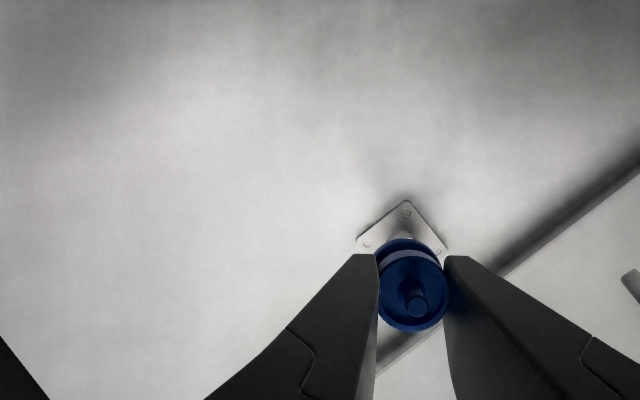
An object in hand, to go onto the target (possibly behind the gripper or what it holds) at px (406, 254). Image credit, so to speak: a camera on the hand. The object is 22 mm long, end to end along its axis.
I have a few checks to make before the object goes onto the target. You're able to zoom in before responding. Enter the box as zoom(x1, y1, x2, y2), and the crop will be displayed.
zoom(340, 220, 460, 340)
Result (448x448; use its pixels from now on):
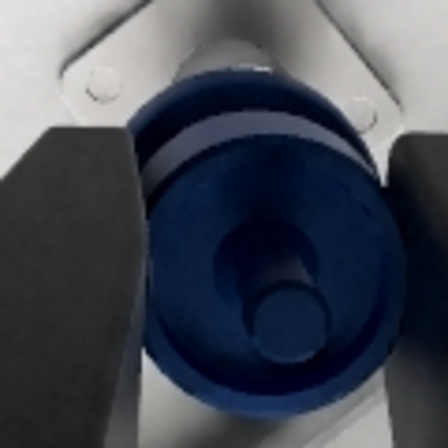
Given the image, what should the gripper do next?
Swing the object's rear end 4° up in the image, pivoting on its leading end. Shift the object 2 mm right and 1 mm up in the image. Then slide it straight on.
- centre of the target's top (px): [248, 127]
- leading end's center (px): [236, 203]
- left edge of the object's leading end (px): [97, 202]
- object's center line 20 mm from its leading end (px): [283, 309]
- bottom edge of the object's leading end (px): [235, 338]
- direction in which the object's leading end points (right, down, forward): [0.04, -0.11, 0.99]
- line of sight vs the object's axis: 14°
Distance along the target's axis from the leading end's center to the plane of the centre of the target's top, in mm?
Can't tell exactly from nearly end-on: probably 17 to 33 mm. A side view would settle it.
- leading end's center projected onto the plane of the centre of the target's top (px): [211, 147]
